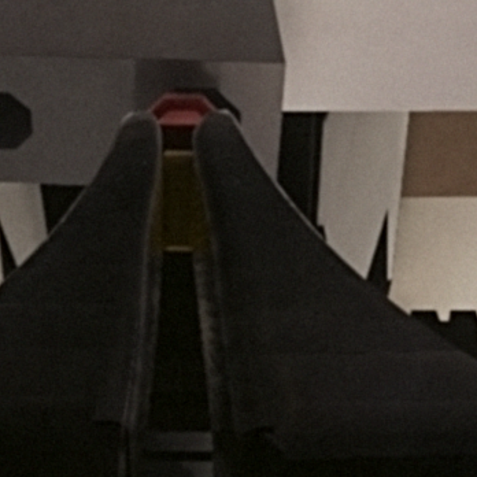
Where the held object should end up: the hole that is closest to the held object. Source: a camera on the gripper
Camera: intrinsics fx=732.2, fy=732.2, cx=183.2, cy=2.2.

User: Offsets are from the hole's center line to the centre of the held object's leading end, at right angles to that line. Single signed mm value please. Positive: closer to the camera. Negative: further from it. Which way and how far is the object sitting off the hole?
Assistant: 2.1
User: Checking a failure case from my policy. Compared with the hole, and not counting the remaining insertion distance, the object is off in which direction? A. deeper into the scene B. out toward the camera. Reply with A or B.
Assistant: B
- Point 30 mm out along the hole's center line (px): (191, 215)
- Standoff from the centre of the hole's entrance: 6.3 mm
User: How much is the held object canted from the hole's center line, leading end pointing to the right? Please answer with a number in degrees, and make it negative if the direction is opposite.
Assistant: 0
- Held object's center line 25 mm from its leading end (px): (181, 160)
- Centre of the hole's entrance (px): (194, 127)
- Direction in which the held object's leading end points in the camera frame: [0.01, -0.01, 1.00]
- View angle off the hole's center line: 34°
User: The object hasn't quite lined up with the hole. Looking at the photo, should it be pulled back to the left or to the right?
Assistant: It should be pulled back to the right.
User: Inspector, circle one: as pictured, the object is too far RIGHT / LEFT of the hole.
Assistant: Left
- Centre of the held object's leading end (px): (182, 134)
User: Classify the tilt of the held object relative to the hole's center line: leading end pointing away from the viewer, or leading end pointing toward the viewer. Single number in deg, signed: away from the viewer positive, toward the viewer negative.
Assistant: +24
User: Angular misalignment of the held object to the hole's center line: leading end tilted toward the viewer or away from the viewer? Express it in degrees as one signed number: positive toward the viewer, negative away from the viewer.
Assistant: -24
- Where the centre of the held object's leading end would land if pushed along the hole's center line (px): (183, 119)
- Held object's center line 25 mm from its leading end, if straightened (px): (178, 210)
